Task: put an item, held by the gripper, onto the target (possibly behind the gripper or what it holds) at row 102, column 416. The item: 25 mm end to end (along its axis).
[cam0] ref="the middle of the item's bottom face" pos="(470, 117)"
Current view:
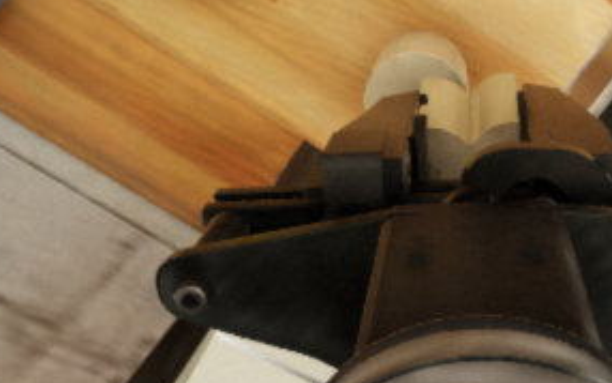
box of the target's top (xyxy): [363, 52, 468, 151]
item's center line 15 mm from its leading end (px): (471, 147)
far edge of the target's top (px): (413, 151)
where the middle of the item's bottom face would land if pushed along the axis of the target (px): (469, 102)
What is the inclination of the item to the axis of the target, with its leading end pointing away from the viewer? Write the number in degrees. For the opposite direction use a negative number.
-11.1
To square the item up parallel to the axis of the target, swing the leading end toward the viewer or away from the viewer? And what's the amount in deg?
away, 11.1 degrees
